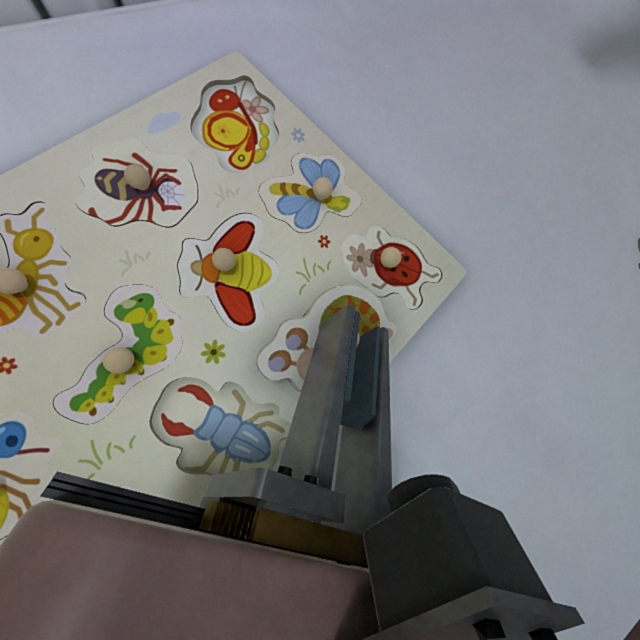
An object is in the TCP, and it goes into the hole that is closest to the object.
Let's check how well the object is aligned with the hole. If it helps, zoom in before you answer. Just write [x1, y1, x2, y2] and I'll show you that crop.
[220, 230, 430, 440]
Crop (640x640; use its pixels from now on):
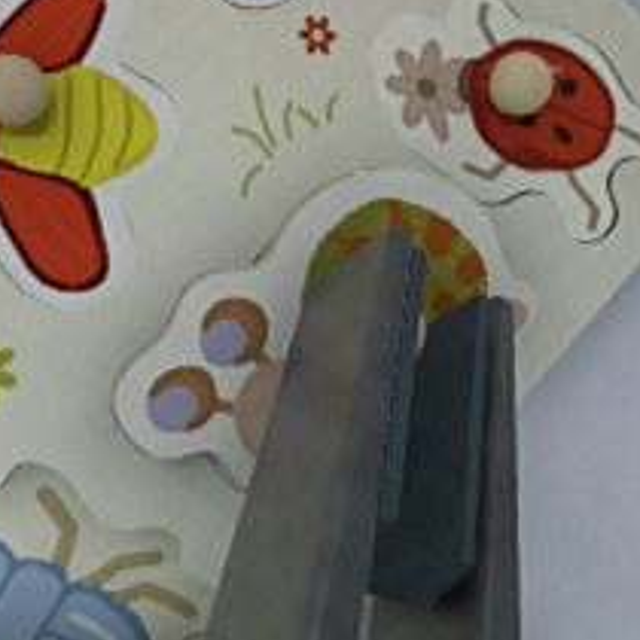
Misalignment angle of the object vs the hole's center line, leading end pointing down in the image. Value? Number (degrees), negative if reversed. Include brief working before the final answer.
Leading end at (333, 344)
10 mm back along its center line: (357, 359)
If it were straight, that would be at (346, 336)
The difference has a component of 22.0 px down in the image
At about 6.27 px/mm, that's 22.0 / 6.27 = 3.5 mm
Its back end leans asin(3.5 / 10) = 20° that way, so its leading end points up in the image
Answer: -20
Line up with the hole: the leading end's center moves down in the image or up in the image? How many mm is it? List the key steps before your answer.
Leading end at (333, 344), hole at (314, 363)
Gap along the axis ≈ 17.8 mm
Pushed straight in, it lands at (314, 357)
Its miss has a component of 6.7 px up in the image
Scale that way ≈ 5.28 px/mm
Offset = 6.7 / 5.28 = 1.3 mm
Answer: 1.3 mm down
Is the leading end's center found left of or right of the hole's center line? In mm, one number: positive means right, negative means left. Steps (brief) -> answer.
Leading end at (333, 344), hole at (314, 363)
Gap along the axis ≈ 17.8 mm
Pushed straight in, it lands at (314, 357)
Its miss has a component of 0.1 px right
Scale that way ≈ 5.2 px/mm
Offset = 0.1 / 5.2 = 0.0 mm
Answer: 0.0
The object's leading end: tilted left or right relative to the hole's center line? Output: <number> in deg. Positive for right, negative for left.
-11
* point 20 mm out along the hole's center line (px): (336, 350)
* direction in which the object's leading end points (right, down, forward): [-0.34, -0.15, 0.93]
